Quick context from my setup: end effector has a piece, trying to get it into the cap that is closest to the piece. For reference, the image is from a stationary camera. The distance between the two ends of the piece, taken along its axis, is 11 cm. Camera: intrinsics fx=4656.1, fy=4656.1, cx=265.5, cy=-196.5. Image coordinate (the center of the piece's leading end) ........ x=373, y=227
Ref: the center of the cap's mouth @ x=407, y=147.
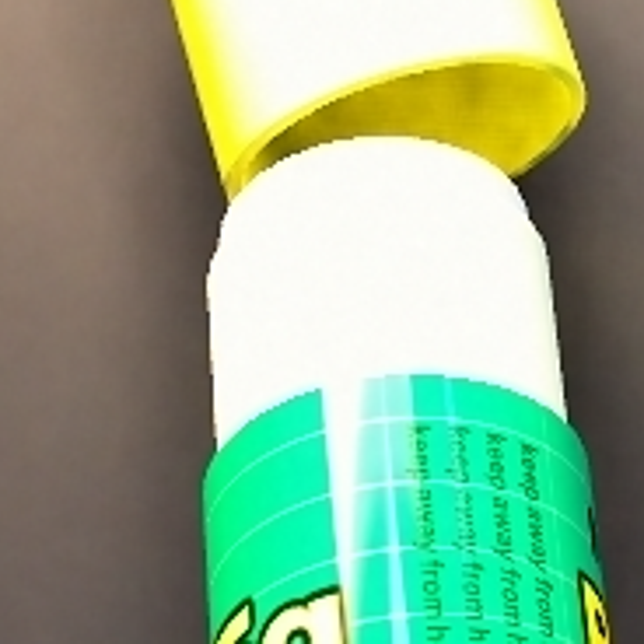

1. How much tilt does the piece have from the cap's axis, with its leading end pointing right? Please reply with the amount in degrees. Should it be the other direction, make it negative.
9
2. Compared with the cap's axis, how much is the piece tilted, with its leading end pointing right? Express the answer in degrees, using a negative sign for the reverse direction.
9
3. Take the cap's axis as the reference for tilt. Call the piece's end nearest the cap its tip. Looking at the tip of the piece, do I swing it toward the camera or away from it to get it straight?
Toward
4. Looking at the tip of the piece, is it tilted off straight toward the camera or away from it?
Away
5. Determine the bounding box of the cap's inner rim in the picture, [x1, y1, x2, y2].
[244, 63, 568, 227]
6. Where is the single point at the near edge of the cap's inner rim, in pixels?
x=387, y=79
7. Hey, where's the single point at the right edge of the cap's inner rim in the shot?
x=572, y=97
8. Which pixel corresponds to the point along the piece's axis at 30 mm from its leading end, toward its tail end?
x=401, y=545
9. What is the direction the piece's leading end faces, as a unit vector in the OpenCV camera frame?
[-0.05, -0.74, 0.67]
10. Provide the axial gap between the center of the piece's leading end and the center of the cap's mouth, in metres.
0.0056 m
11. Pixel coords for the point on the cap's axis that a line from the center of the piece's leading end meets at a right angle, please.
x=426, y=209
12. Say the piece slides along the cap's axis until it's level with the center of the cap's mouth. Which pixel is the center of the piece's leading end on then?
x=355, y=165
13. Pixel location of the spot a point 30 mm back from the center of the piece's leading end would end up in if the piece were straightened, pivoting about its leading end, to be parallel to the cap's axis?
x=478, y=573
